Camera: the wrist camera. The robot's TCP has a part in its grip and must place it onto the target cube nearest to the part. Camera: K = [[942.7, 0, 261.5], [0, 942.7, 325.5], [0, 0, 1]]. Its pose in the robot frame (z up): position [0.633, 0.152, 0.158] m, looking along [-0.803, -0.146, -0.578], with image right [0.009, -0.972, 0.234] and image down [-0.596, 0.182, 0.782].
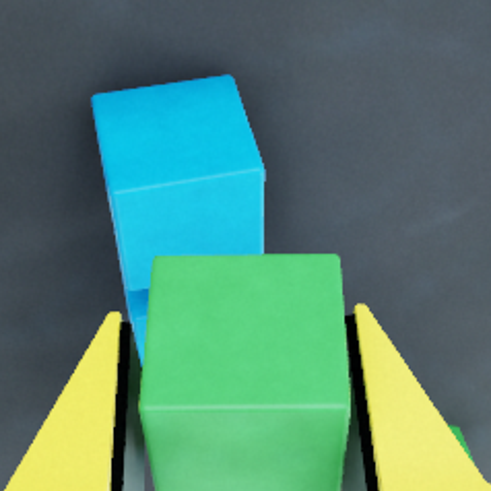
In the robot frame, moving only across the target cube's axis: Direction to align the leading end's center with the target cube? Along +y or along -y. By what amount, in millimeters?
+y, 4.1 mm
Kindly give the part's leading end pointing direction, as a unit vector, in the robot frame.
[-0.02, -0.23, -0.97]
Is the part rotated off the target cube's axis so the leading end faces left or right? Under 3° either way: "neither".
Right
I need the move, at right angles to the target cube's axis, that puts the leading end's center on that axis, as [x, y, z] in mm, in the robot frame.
[-13.9, 4.1, 0.0]
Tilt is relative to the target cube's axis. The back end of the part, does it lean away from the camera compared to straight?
No
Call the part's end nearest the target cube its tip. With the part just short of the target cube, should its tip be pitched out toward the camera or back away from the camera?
Out toward the camera
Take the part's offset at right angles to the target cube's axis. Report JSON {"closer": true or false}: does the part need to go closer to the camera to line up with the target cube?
{"closer": false}
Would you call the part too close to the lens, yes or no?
Yes
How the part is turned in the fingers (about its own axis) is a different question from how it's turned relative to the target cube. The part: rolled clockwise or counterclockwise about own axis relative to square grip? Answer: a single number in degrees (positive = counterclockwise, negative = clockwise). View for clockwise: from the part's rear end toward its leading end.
0
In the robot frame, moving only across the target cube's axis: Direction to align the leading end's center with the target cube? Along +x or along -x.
-x
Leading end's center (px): (247, 310)
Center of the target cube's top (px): (192, 234)
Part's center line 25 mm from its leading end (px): (246, 436)
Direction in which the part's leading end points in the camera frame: [-0.01, -0.79, 0.61]
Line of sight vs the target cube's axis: 48°
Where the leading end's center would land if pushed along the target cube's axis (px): (210, 182)
